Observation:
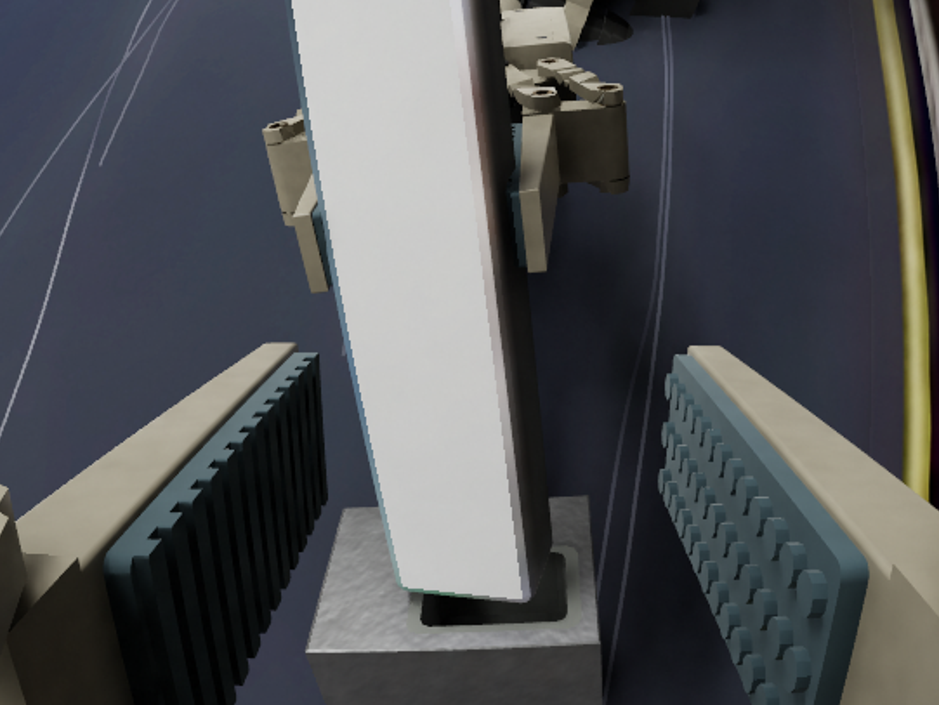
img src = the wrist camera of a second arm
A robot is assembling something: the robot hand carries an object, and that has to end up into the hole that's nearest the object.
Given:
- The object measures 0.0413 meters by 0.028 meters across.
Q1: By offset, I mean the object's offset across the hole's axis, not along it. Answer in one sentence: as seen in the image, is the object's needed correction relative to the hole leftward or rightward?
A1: Its needed correction is rightward.
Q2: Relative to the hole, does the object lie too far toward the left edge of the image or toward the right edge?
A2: It lies too far toward the left edge.
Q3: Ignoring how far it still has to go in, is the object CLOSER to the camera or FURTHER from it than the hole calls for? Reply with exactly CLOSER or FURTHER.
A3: FURTHER
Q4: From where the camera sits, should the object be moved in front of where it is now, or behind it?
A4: in front
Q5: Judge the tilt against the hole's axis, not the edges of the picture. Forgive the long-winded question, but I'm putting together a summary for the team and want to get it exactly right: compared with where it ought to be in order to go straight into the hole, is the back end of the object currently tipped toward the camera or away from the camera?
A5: Away
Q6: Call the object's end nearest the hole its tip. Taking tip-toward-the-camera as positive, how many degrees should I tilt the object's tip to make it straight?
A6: -5 degrees
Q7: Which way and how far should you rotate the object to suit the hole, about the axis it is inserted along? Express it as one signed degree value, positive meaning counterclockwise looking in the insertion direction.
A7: +13°
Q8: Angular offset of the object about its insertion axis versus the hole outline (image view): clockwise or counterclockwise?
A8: clockwise
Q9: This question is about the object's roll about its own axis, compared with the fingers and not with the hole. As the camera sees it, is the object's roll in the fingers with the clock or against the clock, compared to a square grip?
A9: with the clock
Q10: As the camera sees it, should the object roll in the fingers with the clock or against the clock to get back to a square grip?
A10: against the clock
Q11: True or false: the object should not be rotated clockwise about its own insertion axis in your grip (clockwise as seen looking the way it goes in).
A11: True
